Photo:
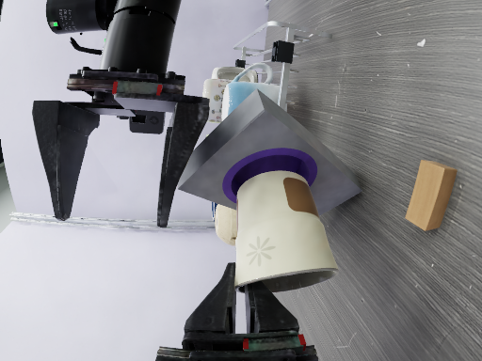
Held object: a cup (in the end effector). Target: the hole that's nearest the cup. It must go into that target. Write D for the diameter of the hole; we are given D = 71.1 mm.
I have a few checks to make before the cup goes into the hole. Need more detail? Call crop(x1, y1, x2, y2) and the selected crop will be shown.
crop(150, 100, 390, 340)
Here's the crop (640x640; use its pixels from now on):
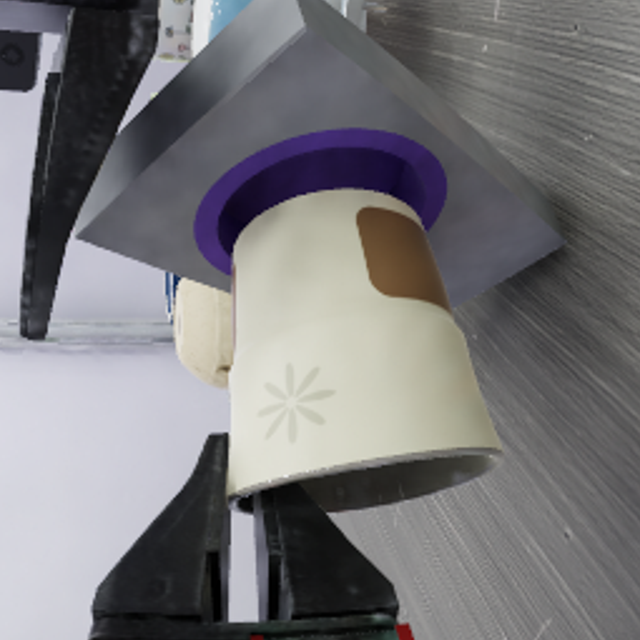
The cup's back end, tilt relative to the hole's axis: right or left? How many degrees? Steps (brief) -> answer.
Leading end at (329, 244)
50 mm back along its center line: (350, 382)
If it were straight, that would be at (362, 381)
The difference has a component of 11.9 px left
At about 3.37 px/mm, that's 11.9 / 3.37 = 3.5 mm
Its back end leans asin(3.5 / 50) = 4° that way, so its leading end points right
Answer: 4° left
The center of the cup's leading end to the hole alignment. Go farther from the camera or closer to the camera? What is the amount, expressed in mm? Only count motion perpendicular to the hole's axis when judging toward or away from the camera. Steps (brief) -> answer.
Leading end at (329, 244), hole at (323, 220)
Gap along the axis ≈ 5.9 mm
Pushed straight in, it lands at (325, 230)
Its miss has a component of 10.4 px farther from the camera
Scale that way ≈ 1.66 px/mm
Offset = 10.4 / 1.66 = 6.3 mm
Answer: 6.3 mm closer
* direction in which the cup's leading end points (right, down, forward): [-0.06, -0.80, 0.60]
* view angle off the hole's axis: 55°
